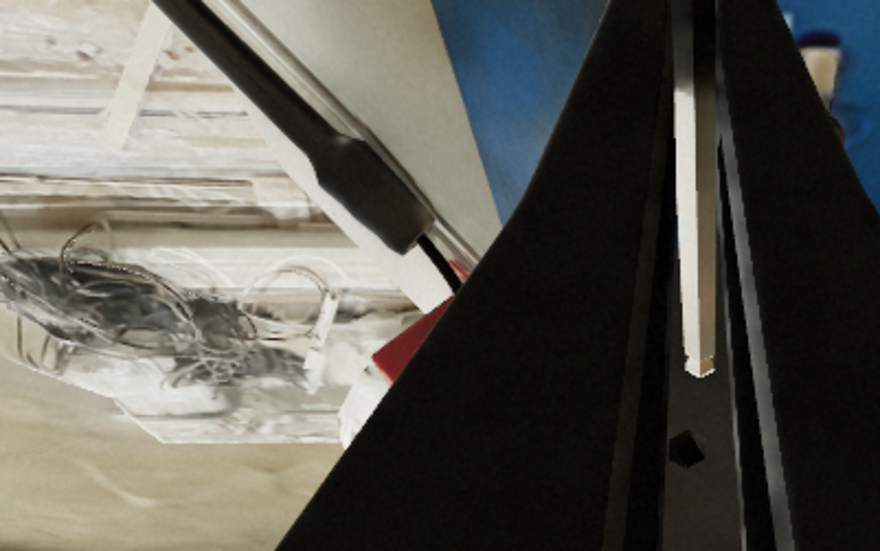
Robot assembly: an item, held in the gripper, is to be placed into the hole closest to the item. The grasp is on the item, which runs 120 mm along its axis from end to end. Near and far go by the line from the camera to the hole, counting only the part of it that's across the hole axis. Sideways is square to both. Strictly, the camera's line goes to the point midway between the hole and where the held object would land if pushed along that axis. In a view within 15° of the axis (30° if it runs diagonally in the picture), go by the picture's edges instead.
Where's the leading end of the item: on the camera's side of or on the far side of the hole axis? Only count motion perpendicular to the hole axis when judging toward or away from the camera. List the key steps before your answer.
Leading end at [700, 367], hole at [687, 448]
Gap along the axis ≈ 13.1 mm
Pushed straight in, it lands at [714, 397]
Its miss has a component of 31.4 px away from the camera
Scale that way ≈ 5.17 px/mm
Offset = 31.4 / 5.17 = 6.1 mm
Answer: far side
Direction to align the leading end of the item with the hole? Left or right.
left
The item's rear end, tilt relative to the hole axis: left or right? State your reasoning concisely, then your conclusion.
Leading end at [700, 367]
50 mm back along its center line: [696, 181]
If it were straight, that would be at [620, 193]
The difference has a component of 72.2 px right
At about 8.17 px/mm, that's 72.2 / 8.17 = 8.8 mm
Its rear end leans asin(8.8 / 50) = 10° that way, so its leading end points left
Answer: right
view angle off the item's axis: 27°
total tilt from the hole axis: 11°
